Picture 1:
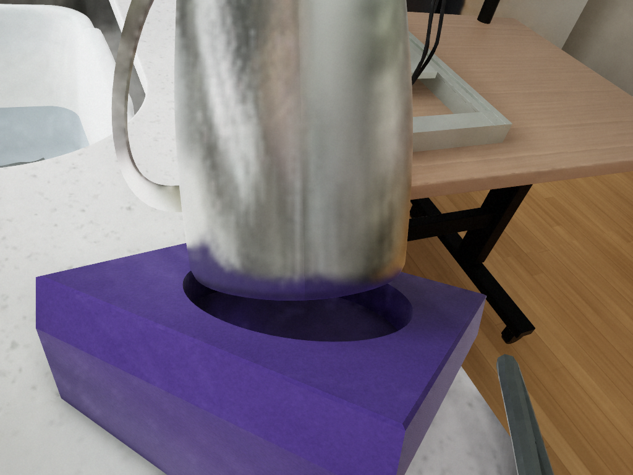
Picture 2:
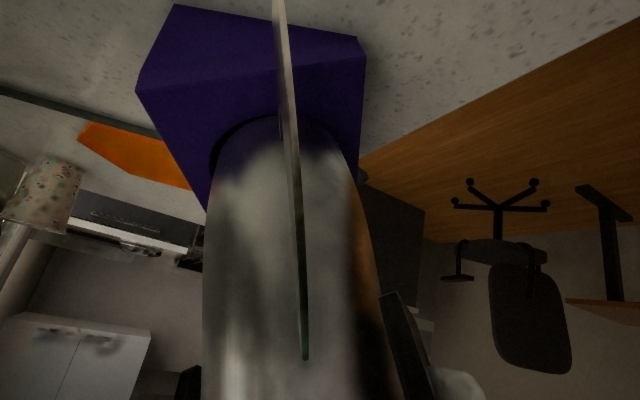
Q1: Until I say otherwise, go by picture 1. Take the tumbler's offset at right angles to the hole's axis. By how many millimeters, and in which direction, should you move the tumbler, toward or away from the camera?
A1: 6 mm toward the camera

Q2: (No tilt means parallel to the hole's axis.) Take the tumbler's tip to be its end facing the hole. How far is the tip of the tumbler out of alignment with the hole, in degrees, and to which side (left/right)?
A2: 8.7 degrees, right

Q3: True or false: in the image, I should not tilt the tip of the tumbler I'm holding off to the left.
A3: False

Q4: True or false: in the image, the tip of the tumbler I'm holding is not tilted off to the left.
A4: True

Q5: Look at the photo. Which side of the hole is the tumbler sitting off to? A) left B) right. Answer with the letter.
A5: A
